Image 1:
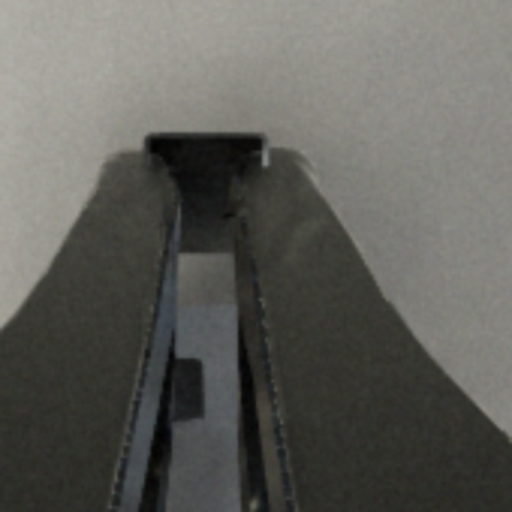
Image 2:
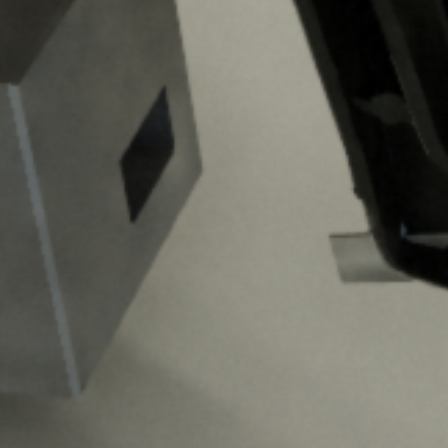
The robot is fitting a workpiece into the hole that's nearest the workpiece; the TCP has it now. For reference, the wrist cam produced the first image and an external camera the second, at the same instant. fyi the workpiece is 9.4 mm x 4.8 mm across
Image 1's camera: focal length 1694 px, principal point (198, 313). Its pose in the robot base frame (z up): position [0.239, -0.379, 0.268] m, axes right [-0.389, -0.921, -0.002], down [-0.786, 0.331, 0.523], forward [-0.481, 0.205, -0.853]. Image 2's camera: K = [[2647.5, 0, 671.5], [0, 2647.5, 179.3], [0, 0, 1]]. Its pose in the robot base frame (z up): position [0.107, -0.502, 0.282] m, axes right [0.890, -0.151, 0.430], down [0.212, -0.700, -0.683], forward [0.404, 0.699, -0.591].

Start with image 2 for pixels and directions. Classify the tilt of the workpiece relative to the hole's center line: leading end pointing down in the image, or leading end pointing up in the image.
Down
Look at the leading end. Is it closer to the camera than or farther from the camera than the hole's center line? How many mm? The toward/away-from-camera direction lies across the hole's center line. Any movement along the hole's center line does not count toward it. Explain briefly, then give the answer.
Image 2: leading end at (352, 228), hole at (148, 155)
Image 1: leading end at (210, 274), hole at (144, 390)
Let g be the gap along the axis, d the offset away from image 2's camera, and s the offset downward in image 2
s ≈ 4.6 mm
In image 2 it looks 16.6 mm out along the axis: 0.94 g + 0.34 d = 16.6
In image 1 it looks 6.9 mm across the axis (right is positive): -0.72 d + 0.69 s = 6.9
Solving: g = 19.5 mm, d = -5.2 mm
Final answer: Closer, 5.2 mm
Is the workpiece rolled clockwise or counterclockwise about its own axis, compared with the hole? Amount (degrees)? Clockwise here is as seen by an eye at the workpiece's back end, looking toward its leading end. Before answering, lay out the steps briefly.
Across its leading end, its midline runs from (345, 203) to (359, 252)
Matched to the hole, that would run from (345, 204) to (359, 251)
So it's rolled about 2° clockwise
Final answer: Clockwise, 2°
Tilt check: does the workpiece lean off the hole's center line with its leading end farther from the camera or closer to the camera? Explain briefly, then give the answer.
If it were straight, the workpiece would be seen about 74° from end-on
It's seen about 69° from end-on
Its back end leans 74 - 69 = 5° closer to the camera, so its leading end points farther from the camera
Final answer: Farther
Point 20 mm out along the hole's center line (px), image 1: (129, 279)
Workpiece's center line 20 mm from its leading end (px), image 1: (206, 167)
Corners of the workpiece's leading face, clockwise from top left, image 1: (156, 249), (264, 249), (265, 300), (155, 300)
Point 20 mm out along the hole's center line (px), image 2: (379, 174)
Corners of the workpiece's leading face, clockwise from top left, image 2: (362, 171), (375, 219), (342, 286), (328, 237)
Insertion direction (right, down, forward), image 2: [-0.98, -0.08, 0.16]
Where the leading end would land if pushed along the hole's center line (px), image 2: (121, 208)
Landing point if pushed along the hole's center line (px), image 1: (216, 383)
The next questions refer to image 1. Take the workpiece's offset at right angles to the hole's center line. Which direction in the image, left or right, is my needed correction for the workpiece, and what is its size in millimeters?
Left, 6.9 mm
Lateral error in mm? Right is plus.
6.9 mm
